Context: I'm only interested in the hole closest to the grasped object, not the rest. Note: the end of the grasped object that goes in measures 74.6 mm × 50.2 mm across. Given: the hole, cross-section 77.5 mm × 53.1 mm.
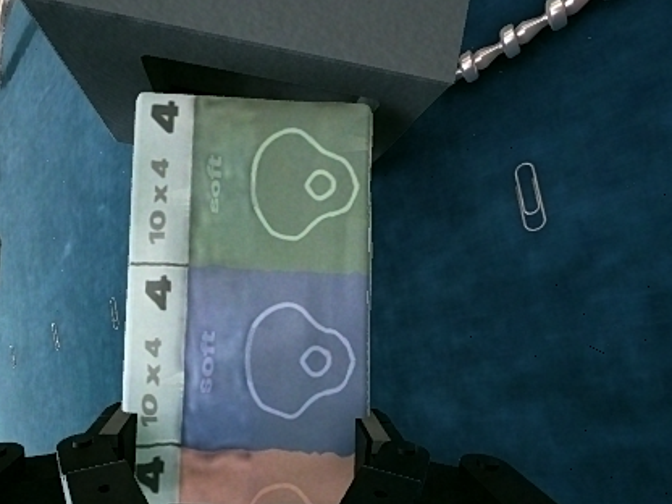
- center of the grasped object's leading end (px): (254,136)
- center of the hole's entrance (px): (257,114)
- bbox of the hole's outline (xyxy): [139, 52, 382, 157]
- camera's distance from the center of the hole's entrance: 18.5 cm
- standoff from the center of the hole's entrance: 9.7 mm
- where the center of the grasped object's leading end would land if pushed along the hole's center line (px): (257,108)
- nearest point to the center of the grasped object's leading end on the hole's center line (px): (254,141)

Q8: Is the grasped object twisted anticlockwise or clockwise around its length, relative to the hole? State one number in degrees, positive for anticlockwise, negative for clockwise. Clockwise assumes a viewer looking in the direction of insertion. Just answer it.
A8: 4

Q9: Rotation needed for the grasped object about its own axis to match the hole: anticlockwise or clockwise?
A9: clockwise

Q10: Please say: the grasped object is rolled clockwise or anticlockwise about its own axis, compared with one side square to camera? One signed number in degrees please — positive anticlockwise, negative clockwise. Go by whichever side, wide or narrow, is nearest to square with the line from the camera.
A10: 0

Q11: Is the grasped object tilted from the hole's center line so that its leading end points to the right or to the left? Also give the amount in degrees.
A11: left, 6 degrees

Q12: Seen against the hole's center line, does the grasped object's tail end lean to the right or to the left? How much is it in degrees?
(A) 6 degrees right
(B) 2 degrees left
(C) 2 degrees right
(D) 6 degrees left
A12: A

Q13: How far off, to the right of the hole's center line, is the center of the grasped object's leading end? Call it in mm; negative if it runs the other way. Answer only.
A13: -0.3

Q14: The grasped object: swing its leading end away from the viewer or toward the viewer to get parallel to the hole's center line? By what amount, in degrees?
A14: toward, 9 degrees

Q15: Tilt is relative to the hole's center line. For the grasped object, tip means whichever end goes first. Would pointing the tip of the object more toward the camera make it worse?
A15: No
